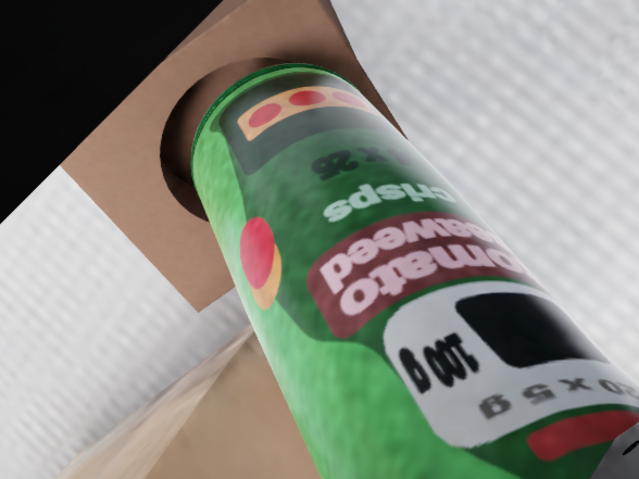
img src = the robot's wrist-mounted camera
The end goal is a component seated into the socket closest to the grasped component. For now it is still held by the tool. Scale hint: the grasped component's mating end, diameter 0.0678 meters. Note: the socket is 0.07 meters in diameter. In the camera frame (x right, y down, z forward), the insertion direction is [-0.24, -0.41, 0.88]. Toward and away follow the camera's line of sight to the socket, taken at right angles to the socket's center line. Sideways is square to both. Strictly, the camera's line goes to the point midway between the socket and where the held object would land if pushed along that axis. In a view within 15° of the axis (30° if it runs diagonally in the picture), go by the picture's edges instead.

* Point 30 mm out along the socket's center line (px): (274, 183)
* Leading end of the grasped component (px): (283, 150)
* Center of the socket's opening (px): (253, 146)
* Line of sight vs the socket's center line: 29 degrees
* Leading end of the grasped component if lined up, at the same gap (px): (262, 162)
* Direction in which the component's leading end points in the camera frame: [-0.25, -0.41, 0.88]
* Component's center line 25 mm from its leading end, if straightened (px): (303, 182)
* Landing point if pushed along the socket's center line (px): (273, 134)

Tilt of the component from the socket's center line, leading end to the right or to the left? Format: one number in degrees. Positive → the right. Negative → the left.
0
